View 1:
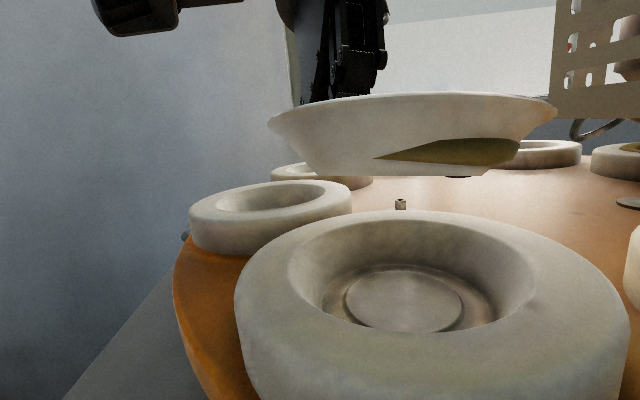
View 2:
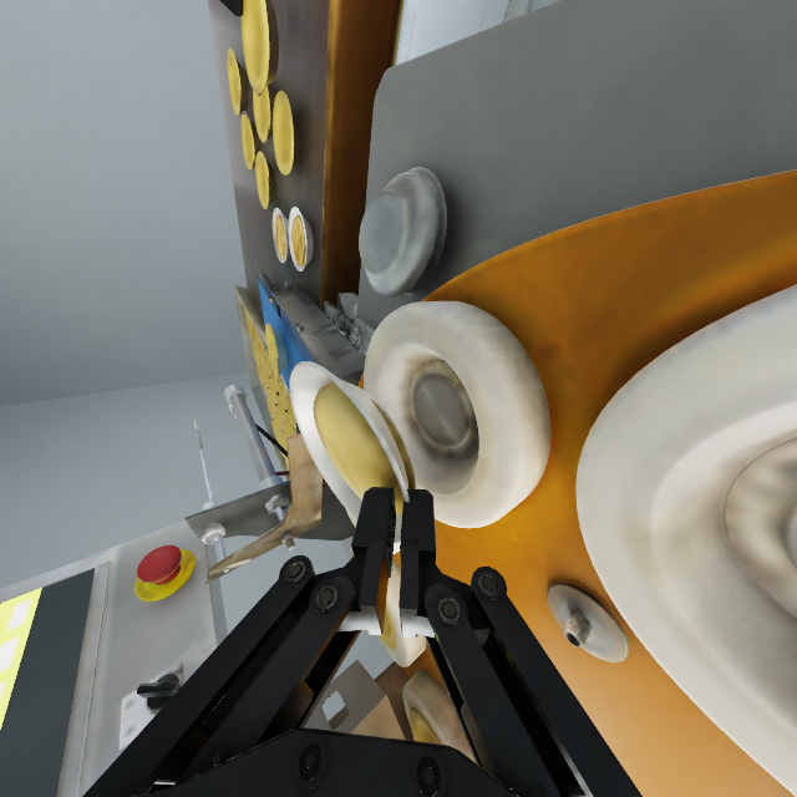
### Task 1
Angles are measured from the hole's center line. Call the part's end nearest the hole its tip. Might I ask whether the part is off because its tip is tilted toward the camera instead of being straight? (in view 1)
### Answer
Yes
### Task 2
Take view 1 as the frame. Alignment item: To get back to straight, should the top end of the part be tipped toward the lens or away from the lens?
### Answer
The top end should be tipped 11° toward the lens.
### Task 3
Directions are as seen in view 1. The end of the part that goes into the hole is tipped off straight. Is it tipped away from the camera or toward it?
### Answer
toward
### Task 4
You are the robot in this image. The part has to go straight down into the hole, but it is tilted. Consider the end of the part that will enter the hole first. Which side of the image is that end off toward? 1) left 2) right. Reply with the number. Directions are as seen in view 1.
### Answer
1
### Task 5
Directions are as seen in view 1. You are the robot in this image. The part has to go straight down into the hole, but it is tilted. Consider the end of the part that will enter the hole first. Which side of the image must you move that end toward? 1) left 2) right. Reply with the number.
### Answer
2
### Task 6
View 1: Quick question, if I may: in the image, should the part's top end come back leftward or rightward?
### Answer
It should come back 3° leftward.
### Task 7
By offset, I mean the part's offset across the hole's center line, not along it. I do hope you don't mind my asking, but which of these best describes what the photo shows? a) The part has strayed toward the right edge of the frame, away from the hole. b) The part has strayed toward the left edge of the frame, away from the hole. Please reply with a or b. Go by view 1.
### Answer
b
